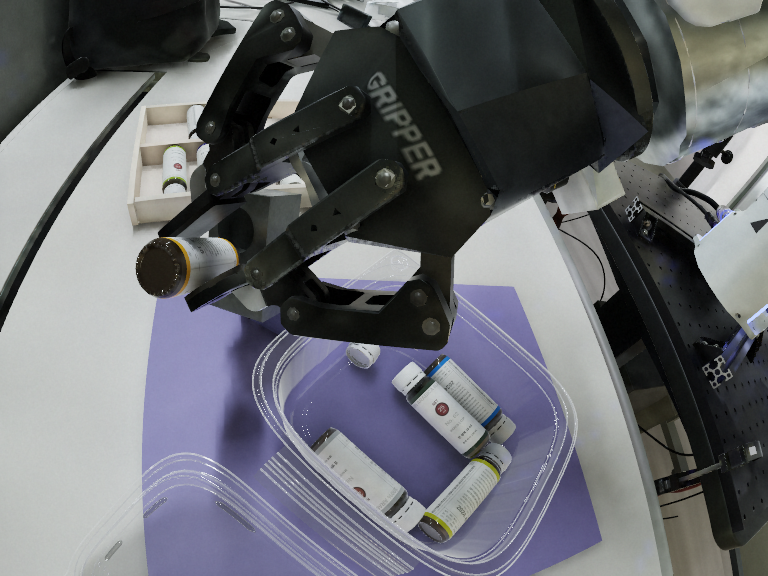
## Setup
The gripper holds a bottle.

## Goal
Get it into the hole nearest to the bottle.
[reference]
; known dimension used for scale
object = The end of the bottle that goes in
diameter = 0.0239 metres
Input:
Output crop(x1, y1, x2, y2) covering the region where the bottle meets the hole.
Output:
crop(50, 80, 320, 350)
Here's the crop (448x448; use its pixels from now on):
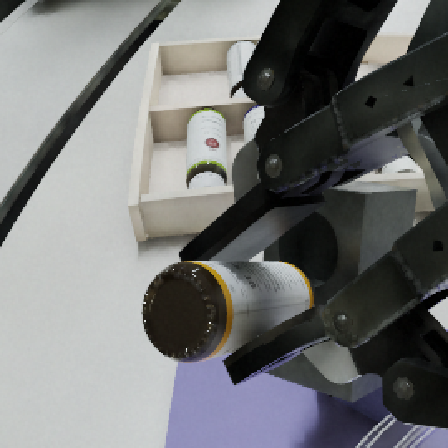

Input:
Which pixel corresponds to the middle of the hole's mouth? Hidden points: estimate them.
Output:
[307, 248]

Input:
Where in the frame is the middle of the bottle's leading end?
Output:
[291, 298]

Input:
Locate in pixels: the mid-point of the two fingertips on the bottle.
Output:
[228, 309]

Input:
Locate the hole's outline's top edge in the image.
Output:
[299, 210]

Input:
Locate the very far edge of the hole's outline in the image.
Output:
[279, 256]

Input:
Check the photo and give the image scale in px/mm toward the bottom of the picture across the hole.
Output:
2.9

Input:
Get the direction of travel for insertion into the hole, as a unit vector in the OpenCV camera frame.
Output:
[0.30, -0.24, 0.92]

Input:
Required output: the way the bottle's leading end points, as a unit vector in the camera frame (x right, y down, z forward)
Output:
[0.01, -0.11, 0.99]

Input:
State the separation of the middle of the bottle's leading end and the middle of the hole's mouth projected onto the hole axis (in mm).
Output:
11.2

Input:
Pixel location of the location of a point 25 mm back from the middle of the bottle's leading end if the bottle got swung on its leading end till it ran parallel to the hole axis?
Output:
[239, 314]

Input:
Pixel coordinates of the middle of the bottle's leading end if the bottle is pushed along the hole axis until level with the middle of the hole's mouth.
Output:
[312, 292]

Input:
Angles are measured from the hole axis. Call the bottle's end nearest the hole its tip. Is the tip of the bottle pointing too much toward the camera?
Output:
No

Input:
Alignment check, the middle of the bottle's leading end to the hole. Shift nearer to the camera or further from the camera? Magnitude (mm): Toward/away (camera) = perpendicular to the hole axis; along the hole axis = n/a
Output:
2.2 mm nearer

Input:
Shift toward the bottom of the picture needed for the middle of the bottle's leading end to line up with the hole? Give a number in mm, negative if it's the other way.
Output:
-14.9

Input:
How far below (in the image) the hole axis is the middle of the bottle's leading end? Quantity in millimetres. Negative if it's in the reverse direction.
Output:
14.9

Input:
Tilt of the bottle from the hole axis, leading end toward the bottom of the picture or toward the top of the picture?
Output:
Down

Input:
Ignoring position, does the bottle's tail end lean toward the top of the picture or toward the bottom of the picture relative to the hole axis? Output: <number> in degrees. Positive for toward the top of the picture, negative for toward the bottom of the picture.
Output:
5
